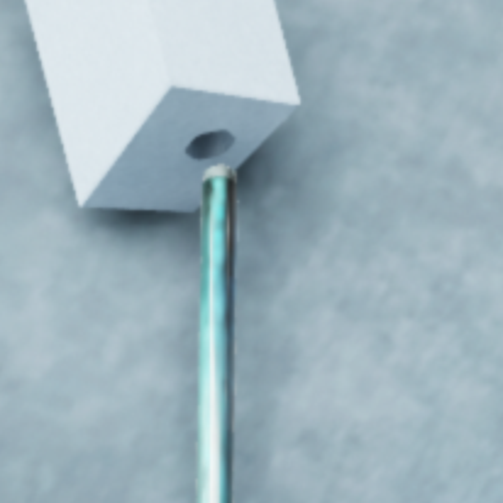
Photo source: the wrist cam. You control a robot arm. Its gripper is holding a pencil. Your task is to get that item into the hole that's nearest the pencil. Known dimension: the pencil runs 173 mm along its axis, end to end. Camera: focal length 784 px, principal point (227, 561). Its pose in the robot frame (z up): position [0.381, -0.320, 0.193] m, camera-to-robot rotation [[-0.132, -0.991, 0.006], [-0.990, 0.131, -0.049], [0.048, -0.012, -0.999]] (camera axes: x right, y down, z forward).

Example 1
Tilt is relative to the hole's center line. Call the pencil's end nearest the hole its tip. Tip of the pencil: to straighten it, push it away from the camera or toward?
Toward

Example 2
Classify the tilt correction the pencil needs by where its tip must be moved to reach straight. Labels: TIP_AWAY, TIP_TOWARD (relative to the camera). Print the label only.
TIP_TOWARD

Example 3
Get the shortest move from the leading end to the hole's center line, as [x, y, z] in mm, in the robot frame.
[0.0, -0.3, -5.6]

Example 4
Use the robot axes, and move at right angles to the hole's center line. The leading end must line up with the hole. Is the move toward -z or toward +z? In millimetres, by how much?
-z, 6 mm

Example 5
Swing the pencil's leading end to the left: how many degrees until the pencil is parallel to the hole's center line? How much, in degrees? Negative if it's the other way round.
15.4

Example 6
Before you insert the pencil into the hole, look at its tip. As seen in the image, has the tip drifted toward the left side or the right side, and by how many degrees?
The right side, 15.4 degrees

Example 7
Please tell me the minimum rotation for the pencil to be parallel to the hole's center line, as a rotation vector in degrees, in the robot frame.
[0, 0, 16]

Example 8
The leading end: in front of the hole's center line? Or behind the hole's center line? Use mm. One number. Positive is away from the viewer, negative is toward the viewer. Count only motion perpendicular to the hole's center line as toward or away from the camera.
-6

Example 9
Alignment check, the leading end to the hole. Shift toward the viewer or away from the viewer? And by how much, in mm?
away, 6 mm

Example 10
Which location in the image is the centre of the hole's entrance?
(210, 145)

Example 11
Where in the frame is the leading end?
(220, 171)

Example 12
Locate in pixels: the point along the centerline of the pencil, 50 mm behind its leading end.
(216, 416)

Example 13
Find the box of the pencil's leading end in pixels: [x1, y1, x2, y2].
[203, 162, 236, 179]

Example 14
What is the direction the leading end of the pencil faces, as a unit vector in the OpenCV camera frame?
[0.02, -1.00, 0.01]

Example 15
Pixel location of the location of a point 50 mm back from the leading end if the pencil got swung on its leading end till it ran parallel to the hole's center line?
(282, 409)

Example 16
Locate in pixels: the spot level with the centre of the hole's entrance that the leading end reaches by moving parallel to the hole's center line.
(209, 130)
